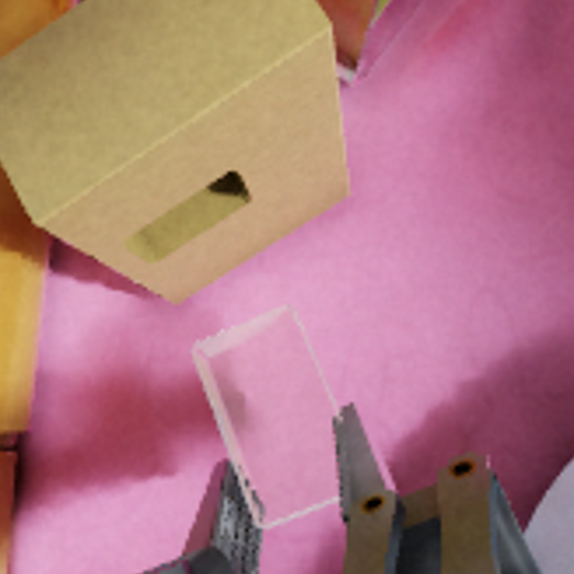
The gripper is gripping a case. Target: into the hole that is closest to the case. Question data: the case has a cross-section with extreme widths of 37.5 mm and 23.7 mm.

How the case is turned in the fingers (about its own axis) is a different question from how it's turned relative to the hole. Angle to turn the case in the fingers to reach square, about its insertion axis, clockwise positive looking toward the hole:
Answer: -8°
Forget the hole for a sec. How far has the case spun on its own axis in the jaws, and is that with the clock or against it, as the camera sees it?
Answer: 8 degrees with the clock
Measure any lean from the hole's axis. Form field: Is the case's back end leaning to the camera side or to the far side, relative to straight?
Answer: The back end leans 6° to the camera side.
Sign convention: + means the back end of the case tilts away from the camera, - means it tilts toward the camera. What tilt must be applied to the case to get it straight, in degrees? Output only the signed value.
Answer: +6
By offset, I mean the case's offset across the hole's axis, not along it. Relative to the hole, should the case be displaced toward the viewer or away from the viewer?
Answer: Toward the viewer
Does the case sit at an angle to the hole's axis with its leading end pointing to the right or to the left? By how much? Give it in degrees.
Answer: right, 8°
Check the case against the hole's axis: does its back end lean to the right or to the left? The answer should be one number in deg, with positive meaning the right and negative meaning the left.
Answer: -8
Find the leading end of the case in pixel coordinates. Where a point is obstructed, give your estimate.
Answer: [244, 329]
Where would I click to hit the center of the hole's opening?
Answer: [190, 220]
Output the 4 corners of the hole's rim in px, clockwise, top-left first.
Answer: [118, 244], [236, 166], [254, 199], [151, 266]
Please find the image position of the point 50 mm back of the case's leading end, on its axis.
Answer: [300, 468]
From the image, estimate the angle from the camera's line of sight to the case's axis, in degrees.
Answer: 71°
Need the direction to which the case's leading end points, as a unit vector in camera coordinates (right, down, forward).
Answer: [-0.36, -0.89, 0.27]
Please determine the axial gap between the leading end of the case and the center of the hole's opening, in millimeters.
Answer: 33.9 mm
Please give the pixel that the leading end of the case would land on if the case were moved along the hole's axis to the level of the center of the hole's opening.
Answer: [196, 247]
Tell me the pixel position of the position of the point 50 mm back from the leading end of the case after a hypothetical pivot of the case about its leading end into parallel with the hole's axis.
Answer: [321, 459]
